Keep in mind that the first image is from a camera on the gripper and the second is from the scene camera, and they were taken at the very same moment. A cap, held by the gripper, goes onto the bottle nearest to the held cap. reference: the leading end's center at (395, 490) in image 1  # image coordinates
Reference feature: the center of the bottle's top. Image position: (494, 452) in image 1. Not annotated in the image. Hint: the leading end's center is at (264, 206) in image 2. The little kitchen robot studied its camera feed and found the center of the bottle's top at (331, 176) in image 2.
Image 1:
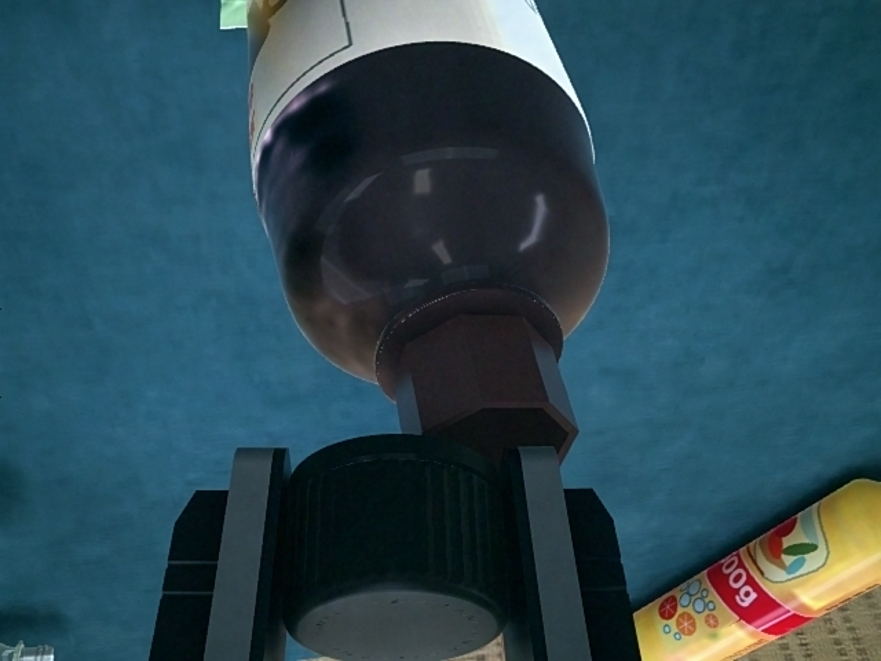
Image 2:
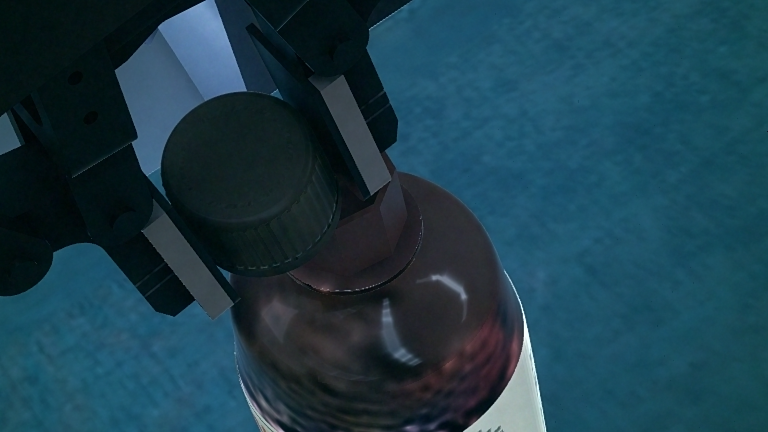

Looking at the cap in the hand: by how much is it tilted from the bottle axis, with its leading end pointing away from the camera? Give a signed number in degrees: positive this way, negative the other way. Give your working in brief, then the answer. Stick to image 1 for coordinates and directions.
Leading end at (395, 490)
10 mm back along its center line: (396, 558)
If it were straight, that would be at (405, 555)
The difference has a component of 2.3 px away from the camera
At about 3.63 px/mm, that's 2.3 / 3.63 = 0.6 mm
Its rear end leans asin(0.6 / 10) = 3° that way, so its leading end points toward the camera
Answer: -3
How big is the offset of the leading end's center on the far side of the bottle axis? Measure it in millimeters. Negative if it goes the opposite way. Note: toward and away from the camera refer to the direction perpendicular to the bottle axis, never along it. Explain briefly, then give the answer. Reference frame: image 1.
Image 1: leading end at (395, 490), bottle at (494, 452)
Image 2: leading end at (264, 206), bottle at (331, 176)
Let g be the gap along the axis, d the offset away from image 1's camera, and s the offset to the right in image 1
s ≈ -14.7 mm
In image 1 it looks 2.0 mm out along the axis: 0.84 g + 0.54 d + 0.03 s = 2.0
In image 2 it looks -1.5 mm out along the axis: 0.61 g - 0.68 d + 0.39 s = -1.5
Solving: g = 4.4 mm, d = -2.3 mm
Answer: -2.3
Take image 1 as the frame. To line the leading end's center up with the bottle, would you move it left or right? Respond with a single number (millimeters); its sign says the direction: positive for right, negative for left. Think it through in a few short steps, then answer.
Leading end at (395, 490), bottle at (494, 452)
Gap along the axis ≈ 4.4 mm
Pushed straight on, it lands at (391, 463)
Its miss has a component of 102.6 px left
Scale that way ≈ 6.97 px/mm
Offset = 102.6 / 6.97 = 14.7 mm
Answer: 14.7
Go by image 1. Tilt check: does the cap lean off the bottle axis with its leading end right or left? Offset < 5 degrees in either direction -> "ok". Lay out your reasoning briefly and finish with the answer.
Leading end at (395, 490)
10 mm back along its center line: (396, 558)
If it were straight, that would be at (405, 555)
The difference has a component of 9.4 px left
At about 7.56 px/mm, that's 9.4 / 7.56 = 1.2 mm
Its rear end leans asin(1.2 / 10) = 7° that way, so its leading end points right
Answer: right
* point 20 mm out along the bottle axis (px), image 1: (523, 579)
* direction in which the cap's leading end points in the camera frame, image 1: [-0.04, -0.80, 0.60]
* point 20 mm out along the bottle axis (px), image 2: (311, 113)
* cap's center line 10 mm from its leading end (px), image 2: (250, 182)
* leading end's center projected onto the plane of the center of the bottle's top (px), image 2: (269, 219)
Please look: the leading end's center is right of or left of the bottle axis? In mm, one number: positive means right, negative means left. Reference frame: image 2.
-14.1
